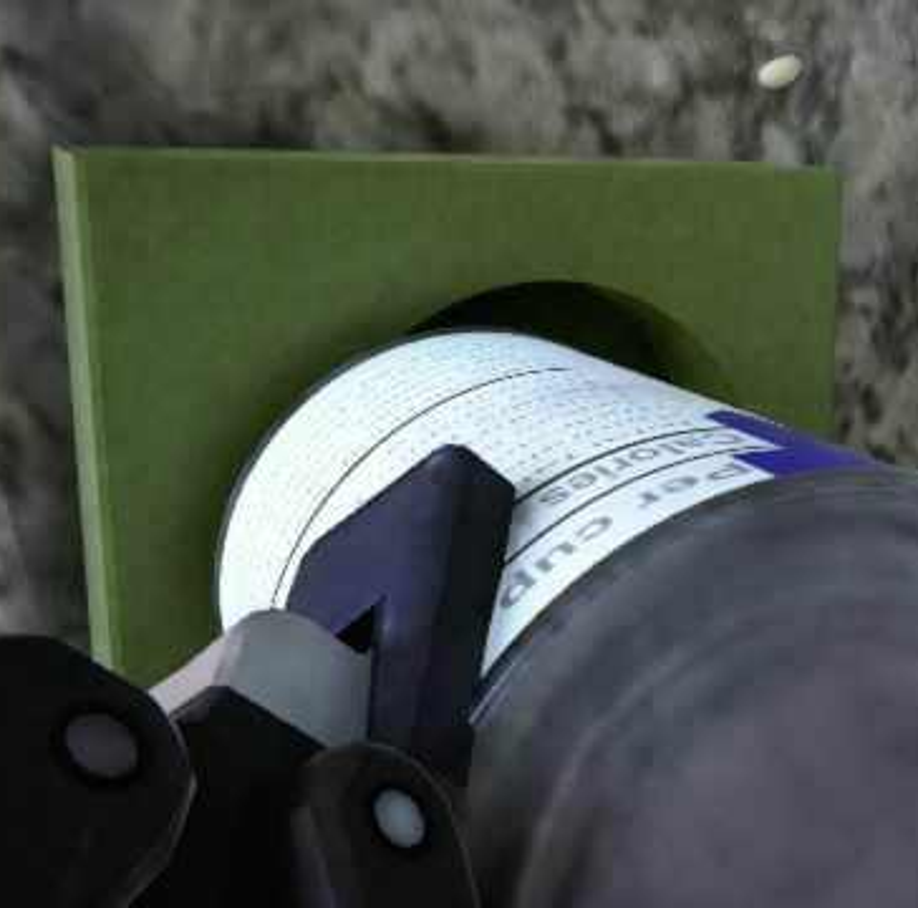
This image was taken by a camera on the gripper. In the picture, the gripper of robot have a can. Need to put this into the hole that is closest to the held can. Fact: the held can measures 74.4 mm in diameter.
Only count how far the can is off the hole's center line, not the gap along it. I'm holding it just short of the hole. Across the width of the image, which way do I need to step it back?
To the right.

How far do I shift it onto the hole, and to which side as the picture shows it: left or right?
14.6 mm to the right

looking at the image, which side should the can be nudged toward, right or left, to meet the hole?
right

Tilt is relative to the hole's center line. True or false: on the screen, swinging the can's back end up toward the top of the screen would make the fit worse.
True

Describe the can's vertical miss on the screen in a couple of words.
Too far down

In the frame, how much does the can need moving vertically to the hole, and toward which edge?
4.6 mm, toward the top edge

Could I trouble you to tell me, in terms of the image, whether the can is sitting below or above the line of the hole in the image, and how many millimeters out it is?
Below, 4.6 mm

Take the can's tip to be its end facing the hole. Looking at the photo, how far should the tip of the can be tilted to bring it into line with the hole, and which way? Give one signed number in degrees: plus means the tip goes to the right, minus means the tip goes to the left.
-2°

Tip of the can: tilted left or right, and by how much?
Right by 2°

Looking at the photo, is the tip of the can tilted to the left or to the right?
To the right.
